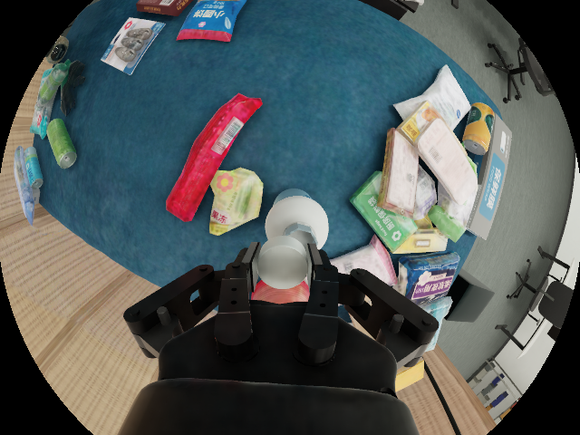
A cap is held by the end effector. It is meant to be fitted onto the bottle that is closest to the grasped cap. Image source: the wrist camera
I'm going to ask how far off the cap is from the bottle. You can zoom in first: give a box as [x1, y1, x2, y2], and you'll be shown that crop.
[200, 200, 330, 330]
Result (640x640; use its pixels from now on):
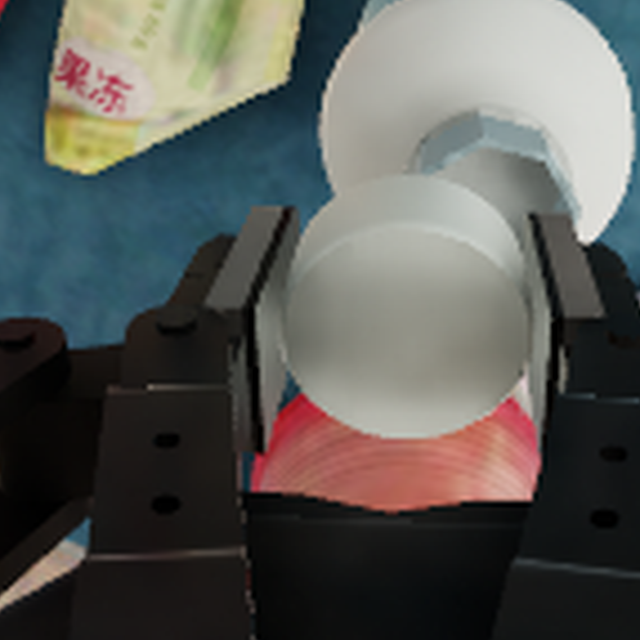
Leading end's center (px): [408, 283]
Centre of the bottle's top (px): [493, 222]
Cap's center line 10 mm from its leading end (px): [407, 315]
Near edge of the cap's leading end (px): [398, 175]
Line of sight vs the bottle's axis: 23.1 degrees
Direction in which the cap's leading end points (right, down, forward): [-0.02, -0.28, 0.96]
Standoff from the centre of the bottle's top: 19.0 mm
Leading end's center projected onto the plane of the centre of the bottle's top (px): [409, 234]

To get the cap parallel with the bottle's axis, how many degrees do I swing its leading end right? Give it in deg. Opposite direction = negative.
-0.3

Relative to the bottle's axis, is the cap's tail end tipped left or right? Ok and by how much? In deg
0.3 degrees left

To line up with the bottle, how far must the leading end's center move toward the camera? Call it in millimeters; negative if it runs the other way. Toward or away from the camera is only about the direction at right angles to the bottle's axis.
1.2

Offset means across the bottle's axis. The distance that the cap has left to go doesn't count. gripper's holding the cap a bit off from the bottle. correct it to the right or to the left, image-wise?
to the right

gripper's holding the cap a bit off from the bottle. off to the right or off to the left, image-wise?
to the left

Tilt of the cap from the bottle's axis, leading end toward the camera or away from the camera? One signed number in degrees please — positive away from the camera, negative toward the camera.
-1.3
